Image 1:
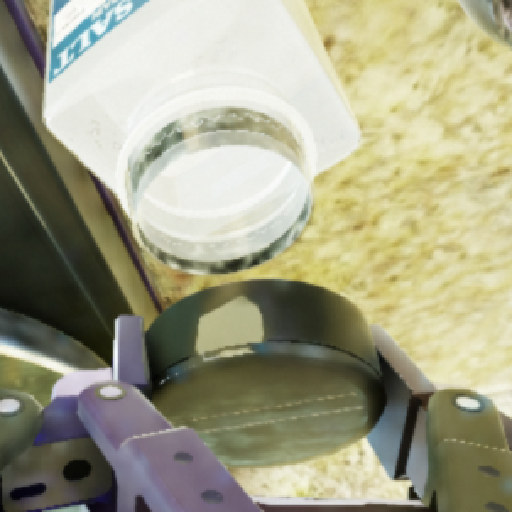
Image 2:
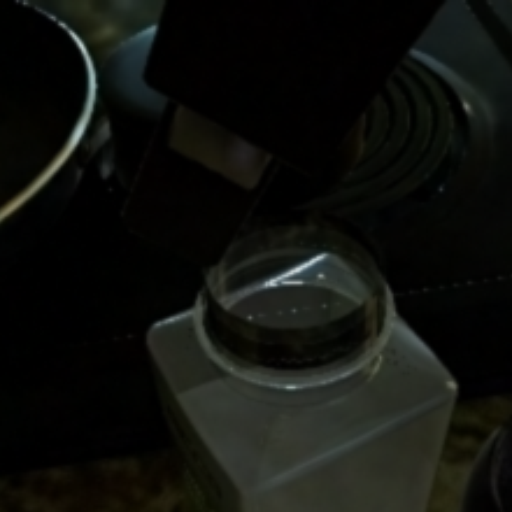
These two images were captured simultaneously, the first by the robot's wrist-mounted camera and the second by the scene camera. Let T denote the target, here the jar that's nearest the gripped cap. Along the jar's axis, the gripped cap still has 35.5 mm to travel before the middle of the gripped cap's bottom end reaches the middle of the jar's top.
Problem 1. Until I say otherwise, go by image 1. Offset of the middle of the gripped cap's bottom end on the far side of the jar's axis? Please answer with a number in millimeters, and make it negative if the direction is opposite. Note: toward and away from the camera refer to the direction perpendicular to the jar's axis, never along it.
11.4

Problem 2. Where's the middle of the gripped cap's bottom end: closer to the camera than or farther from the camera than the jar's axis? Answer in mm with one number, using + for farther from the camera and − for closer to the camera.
11.4

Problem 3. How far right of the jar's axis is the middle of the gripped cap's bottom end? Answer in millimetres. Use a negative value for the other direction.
1.1

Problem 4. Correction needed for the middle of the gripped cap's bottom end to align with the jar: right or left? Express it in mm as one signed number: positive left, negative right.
1.1

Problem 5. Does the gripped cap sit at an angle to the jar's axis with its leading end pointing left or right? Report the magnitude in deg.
4° right

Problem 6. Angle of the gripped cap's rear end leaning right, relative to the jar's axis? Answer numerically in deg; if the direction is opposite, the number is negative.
-4

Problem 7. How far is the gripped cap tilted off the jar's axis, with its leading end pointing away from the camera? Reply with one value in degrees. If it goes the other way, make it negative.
-1

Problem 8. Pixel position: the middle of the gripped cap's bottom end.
(253, 349)

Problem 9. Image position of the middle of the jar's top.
(223, 216)

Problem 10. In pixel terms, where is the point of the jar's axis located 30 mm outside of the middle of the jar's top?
(240, 304)

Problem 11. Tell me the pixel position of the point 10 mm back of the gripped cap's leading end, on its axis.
(257, 384)

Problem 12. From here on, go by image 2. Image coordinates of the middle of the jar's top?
(292, 265)

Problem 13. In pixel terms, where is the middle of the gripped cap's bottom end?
(238, 149)

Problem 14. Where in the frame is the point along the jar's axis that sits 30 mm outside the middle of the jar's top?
(289, 163)

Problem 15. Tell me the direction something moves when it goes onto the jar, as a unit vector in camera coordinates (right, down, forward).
[0.07, 0.57, 0.82]

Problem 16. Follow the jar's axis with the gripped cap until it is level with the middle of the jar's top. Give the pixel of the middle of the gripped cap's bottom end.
(249, 272)

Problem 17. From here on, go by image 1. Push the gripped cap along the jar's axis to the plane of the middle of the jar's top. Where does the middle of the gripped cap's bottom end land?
(233, 244)

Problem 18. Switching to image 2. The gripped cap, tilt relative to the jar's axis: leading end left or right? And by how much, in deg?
1° right
